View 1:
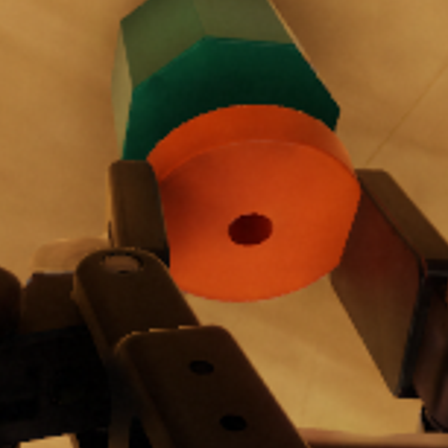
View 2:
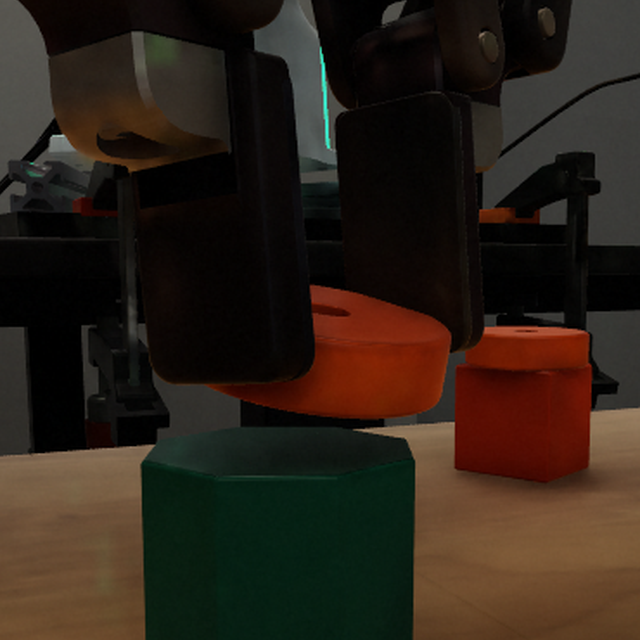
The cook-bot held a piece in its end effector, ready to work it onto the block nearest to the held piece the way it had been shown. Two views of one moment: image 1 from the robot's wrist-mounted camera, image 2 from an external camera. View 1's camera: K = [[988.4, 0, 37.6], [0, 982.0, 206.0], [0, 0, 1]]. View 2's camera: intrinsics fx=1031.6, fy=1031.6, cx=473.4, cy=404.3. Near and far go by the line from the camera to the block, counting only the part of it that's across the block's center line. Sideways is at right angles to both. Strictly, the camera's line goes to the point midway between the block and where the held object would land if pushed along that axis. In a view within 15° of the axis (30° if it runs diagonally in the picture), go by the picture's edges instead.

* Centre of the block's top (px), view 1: x=228, y=139
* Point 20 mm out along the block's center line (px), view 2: x=280, y=308

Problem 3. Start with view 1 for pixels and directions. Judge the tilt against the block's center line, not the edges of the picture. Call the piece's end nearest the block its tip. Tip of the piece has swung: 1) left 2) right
2

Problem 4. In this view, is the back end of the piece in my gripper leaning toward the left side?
Yes
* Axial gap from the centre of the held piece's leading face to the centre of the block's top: 10.4 mm
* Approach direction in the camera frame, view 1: [0.01, -0.50, 0.87]
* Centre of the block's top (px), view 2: x=281, y=448

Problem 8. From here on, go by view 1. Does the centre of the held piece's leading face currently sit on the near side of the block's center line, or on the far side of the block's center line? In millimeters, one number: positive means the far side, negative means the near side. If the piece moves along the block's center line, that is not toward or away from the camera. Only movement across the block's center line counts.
+4.7
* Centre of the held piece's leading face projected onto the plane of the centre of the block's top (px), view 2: x=311, y=450
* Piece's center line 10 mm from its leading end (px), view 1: x=250, y=228
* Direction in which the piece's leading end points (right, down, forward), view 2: [-0.19, 0.95, 0.26]

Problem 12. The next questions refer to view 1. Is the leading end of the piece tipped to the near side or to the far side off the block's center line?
Near side

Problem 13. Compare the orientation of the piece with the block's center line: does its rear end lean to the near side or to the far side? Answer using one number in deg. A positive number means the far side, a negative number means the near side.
+11
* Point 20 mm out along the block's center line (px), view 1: x=247, y=192
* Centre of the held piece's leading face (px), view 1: x=242, y=189
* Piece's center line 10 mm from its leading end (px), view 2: x=322, y=308
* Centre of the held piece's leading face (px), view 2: x=311, y=377
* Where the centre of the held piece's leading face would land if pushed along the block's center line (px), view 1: x=232, y=161
